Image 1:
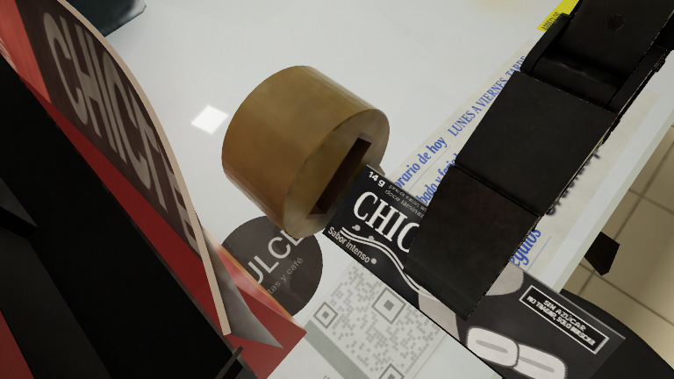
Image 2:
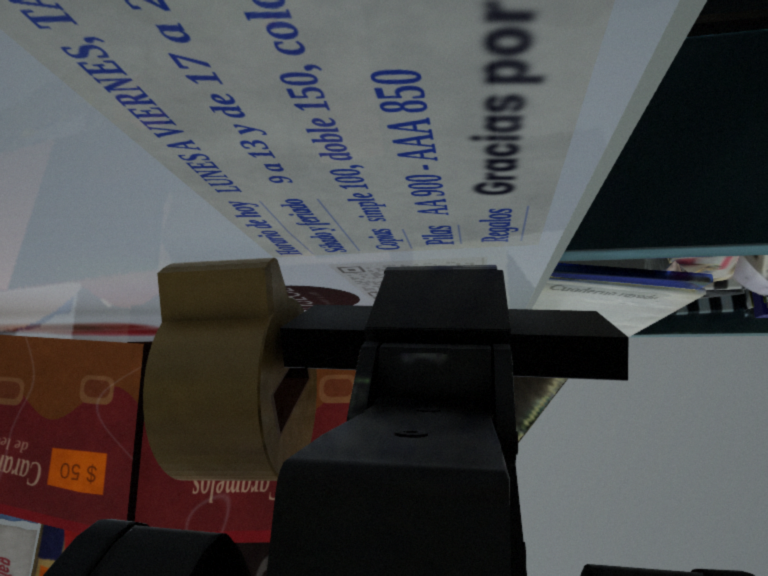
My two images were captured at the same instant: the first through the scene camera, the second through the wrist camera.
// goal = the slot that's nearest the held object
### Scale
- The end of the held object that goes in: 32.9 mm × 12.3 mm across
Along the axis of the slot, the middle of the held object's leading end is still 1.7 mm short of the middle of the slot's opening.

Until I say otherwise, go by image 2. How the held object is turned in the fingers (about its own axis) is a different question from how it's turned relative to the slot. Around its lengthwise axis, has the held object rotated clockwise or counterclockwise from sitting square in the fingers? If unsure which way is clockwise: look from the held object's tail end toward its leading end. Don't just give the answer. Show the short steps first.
Across its leading end, its midline runs from [298, 315] to [299, 351]
Square in the fingers, that would run from [296, 316] to [300, 349]
So it's rolled about 11° clockwise
So: Clockwise
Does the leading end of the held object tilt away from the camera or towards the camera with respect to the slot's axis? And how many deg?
Away, 1°
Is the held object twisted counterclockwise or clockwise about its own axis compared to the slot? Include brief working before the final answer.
Across its leading end, its midline runs from [298, 315] to [299, 351]
Matched to the slot, that would run from [297, 316] to [300, 349]
So it's rolled about 9° clockwise
So: Clockwise
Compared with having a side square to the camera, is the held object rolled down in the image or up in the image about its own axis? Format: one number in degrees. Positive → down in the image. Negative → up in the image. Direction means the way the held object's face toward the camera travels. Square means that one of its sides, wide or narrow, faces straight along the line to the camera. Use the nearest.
+16
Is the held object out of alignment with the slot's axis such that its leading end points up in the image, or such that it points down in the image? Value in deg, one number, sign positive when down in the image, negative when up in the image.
-3
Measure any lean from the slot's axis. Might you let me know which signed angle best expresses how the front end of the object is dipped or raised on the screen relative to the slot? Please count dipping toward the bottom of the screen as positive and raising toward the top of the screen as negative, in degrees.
-3°
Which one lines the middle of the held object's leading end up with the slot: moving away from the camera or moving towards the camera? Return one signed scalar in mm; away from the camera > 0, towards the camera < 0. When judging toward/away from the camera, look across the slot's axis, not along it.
-1.2
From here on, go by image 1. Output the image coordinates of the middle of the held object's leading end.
[348, 200]
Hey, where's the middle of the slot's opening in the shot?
[340, 178]
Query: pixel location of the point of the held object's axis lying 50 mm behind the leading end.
[451, 276]
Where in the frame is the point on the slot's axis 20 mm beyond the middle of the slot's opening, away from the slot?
[381, 209]
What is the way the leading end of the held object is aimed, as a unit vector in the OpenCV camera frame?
[-0.72, -0.53, 0.44]
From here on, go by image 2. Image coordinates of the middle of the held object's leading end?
[299, 333]
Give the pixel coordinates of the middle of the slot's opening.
[293, 385]
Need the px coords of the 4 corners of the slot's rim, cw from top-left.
[303, 344], [308, 378], [280, 433], [273, 394]
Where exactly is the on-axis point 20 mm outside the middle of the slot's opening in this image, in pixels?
[353, 384]
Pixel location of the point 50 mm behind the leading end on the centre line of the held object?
[452, 337]
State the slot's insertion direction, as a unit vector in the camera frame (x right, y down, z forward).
[-0.99, 0.05, 0.14]
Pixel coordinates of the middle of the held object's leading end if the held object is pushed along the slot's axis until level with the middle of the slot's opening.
[293, 333]
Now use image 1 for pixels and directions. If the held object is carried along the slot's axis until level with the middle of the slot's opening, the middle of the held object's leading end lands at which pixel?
[345, 197]
